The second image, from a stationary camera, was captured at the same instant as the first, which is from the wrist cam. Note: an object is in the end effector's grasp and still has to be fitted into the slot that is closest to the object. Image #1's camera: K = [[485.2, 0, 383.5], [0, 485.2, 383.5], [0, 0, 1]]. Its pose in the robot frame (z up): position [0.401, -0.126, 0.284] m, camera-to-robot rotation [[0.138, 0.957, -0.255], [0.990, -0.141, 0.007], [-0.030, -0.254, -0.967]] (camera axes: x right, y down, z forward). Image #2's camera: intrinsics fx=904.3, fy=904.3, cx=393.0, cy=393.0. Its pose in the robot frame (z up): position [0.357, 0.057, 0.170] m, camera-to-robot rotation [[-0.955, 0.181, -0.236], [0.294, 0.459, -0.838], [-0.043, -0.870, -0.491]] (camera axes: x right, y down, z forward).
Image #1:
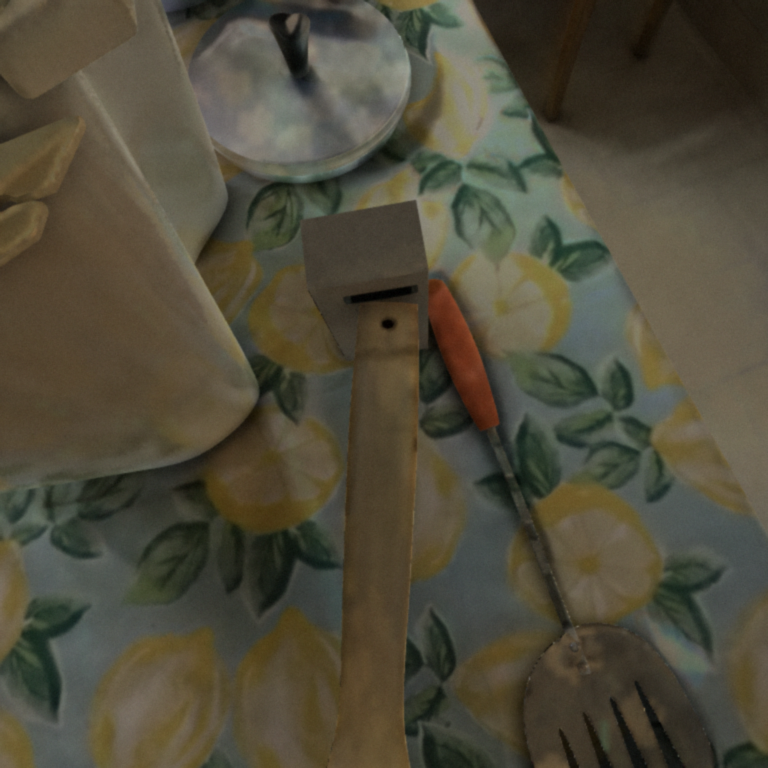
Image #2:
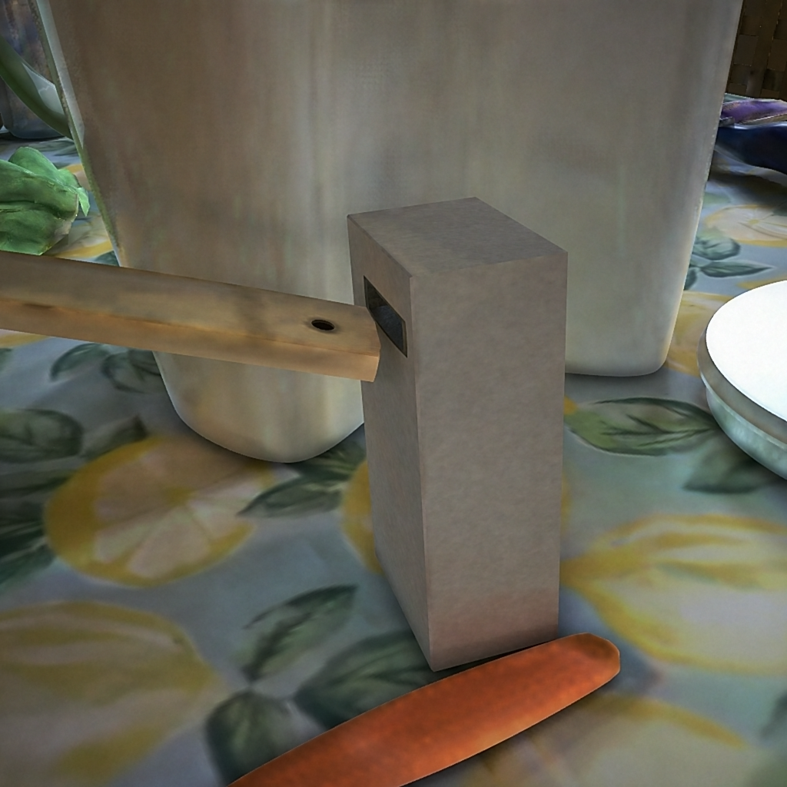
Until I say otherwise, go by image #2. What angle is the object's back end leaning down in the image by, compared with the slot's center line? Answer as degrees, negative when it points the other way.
-18

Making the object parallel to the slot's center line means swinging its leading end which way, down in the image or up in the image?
up

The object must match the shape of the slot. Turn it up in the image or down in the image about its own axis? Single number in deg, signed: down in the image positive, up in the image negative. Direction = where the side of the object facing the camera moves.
-5

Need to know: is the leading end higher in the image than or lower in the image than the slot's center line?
lower

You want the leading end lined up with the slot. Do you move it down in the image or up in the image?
up

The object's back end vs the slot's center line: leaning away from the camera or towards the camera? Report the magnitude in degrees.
away, 1 deg
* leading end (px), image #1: (388, 305)
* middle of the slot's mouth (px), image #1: (380, 295)
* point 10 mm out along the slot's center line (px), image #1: (383, 316)
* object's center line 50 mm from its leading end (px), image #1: (384, 402)
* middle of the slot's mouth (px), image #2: (384, 315)
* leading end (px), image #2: (376, 344)
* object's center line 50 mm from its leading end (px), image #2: (145, 309)
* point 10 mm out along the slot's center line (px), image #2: (340, 322)
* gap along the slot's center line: 0.003 m
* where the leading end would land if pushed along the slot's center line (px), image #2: (388, 342)
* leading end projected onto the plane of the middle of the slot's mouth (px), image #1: (387, 299)
